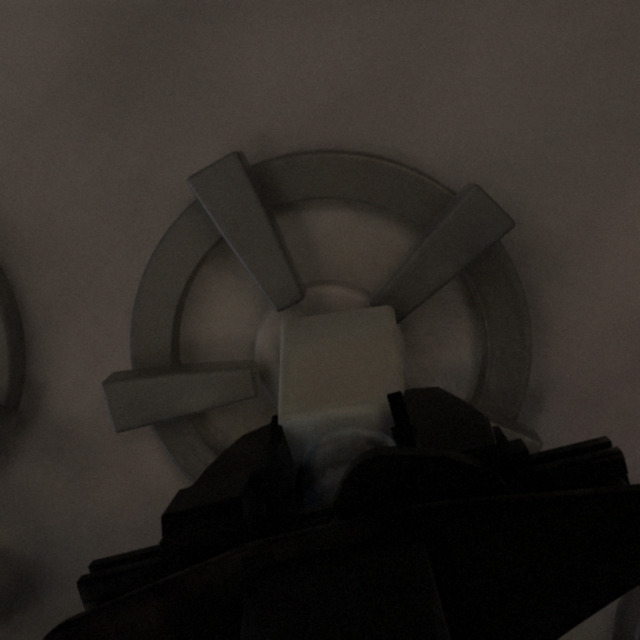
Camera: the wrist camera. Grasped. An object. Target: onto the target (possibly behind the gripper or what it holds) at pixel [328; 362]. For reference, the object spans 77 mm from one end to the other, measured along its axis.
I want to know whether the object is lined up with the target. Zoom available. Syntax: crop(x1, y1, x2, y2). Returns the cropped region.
crop(260, 210, 530, 480)
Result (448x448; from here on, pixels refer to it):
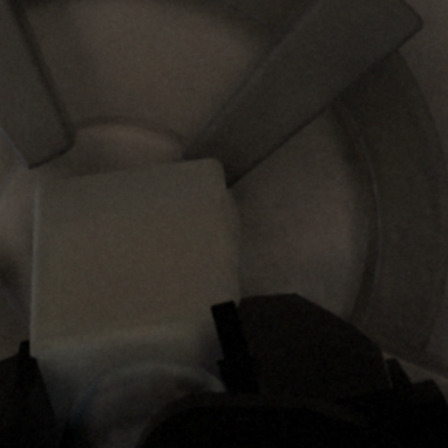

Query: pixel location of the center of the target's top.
(113, 252)

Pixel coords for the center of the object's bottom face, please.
(140, 253)

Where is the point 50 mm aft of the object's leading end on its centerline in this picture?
(148, 405)

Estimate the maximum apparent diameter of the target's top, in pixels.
185 px

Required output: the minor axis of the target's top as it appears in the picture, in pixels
174 px

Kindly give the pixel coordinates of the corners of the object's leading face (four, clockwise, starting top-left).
(33, 181), (221, 155), (243, 322), (64, 346)

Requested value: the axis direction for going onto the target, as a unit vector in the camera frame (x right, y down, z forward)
[0.04, -0.24, 0.97]

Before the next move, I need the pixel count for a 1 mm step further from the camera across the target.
5.0

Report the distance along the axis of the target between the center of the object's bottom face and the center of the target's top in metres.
0.0125 m

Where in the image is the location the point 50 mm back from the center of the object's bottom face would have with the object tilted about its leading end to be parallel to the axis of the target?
(137, 360)

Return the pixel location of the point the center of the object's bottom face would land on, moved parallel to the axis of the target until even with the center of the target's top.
(141, 234)

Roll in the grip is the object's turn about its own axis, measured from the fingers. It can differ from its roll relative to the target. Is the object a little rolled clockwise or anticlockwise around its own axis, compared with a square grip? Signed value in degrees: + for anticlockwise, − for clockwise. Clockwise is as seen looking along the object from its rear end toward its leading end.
-7

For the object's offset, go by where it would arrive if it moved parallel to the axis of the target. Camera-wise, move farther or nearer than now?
Farther

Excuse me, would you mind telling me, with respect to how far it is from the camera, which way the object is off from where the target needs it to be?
Too near the camera

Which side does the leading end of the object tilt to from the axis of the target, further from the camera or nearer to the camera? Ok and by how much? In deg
nearer, 8°

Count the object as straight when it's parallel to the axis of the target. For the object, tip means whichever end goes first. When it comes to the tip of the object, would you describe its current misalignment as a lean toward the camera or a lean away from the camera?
Toward

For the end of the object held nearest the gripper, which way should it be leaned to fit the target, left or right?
left

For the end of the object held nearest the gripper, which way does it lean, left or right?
right
